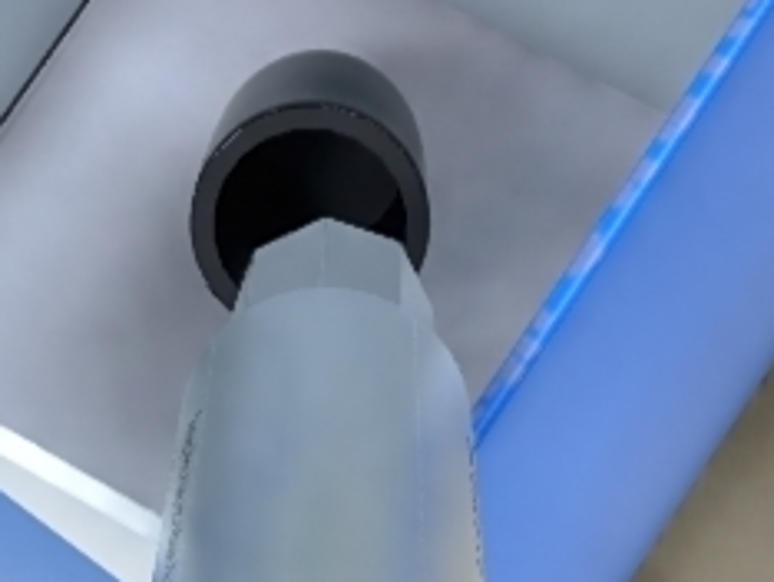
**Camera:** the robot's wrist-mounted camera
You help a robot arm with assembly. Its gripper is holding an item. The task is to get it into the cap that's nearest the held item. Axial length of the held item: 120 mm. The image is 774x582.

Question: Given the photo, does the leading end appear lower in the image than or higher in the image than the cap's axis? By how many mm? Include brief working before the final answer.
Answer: Leading end at (331,317), cap at (309,226)
Gap along the axis ≈ 35.3 mm
Pushed straight in, it lands at (339,220)
Its miss has a component of 6.3 px up in the image
Scale that way ≈ 10.9 px/mm
Offset = 6.3 / 10.9 = 0.6 mm
Answer: Higher, 0.6 mm
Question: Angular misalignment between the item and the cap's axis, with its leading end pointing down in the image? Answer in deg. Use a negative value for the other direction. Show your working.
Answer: Leading end at (331,317)
30 mm back along its center line: (323,452)
If it were straight, that would be at (321,423)
The difference has a component of 28.6 px down in the image
At about 13.61 px/mm, that's 28.6 / 13.61 = 2.1 mm
Its rear end leans asin(2.1 / 30) = 4° that way, so its leading end points up in the image
Answer: -4
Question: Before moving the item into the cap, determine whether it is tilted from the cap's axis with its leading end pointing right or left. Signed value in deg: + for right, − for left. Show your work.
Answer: Leading end at (331,317)
30 mm back along its center line: (323,452)
If it were straight, that would be at (321,423)
The difference has a component of 2.7 px right
At about 14.09 px/mm, that's 2.7 / 14.09 = 0.2 mm
Its rear end leans asin(0.2 / 30) = 0° that way
Answer: 0
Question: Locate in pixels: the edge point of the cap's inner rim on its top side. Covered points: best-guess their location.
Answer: (311,126)
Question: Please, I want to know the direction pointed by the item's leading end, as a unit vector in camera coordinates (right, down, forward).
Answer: [0.06, -0.48, 0.87]
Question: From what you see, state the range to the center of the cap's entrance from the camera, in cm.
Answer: 26.9 cm
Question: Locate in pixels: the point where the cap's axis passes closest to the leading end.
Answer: (297,323)
